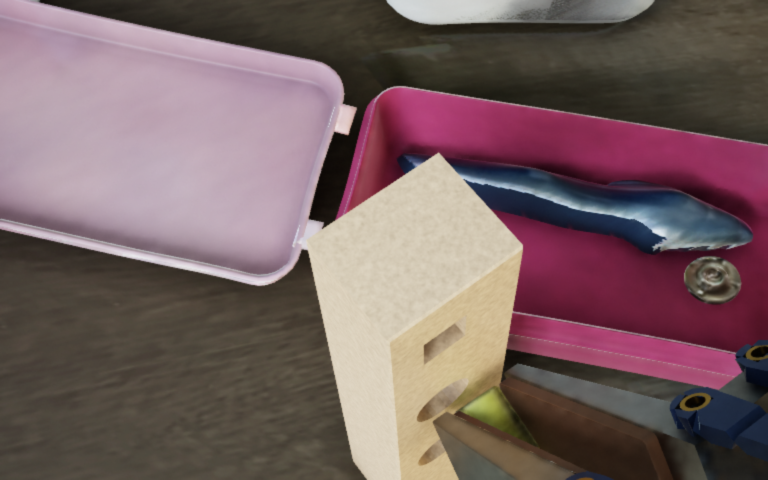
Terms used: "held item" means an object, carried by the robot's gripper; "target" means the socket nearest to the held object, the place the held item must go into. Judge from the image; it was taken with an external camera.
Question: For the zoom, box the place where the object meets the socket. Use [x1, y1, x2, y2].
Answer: [360, 290, 550, 480]
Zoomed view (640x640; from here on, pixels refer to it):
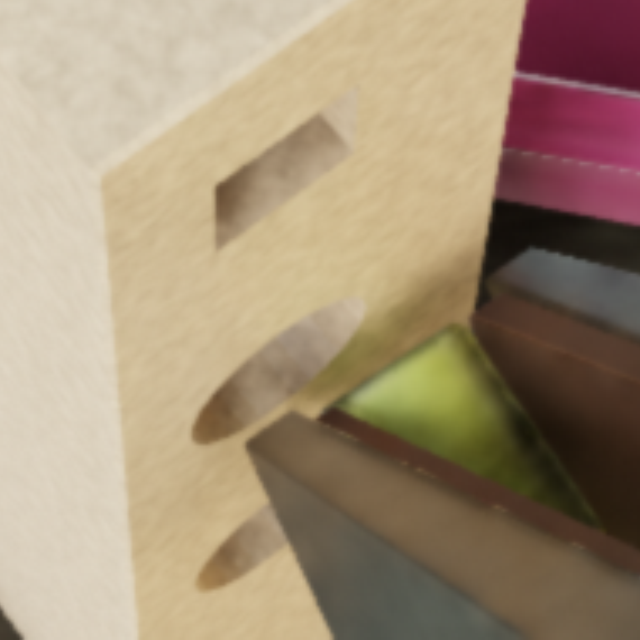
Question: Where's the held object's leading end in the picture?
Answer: [386, 364]
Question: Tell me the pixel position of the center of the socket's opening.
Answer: [278, 371]
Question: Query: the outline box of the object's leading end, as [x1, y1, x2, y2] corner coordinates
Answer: [312, 315, 459, 414]
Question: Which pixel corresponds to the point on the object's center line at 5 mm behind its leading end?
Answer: [425, 424]
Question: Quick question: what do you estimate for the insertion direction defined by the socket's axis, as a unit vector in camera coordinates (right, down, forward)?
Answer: [-0.59, -0.70, 0.39]
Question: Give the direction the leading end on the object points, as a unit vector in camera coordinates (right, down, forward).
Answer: [-0.55, -0.82, 0.15]
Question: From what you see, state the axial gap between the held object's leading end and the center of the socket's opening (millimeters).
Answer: 2.3 mm
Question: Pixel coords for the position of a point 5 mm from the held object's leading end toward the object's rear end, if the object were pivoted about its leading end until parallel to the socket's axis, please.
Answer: [430, 418]
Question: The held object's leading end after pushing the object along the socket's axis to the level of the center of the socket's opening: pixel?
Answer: [366, 340]
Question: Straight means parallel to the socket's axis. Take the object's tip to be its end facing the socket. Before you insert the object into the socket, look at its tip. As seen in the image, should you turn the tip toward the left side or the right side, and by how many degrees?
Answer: The left side, 5 degrees
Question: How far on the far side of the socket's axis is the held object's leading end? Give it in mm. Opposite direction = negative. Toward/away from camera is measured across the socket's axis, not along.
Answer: +8.9
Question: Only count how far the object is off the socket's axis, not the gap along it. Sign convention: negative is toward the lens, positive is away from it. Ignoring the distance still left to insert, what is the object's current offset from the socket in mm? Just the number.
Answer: 8.9
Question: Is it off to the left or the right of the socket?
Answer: right
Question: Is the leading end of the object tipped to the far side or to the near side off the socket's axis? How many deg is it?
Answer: Near side, 15°
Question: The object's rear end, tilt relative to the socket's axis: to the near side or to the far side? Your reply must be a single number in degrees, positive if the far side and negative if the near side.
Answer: +15
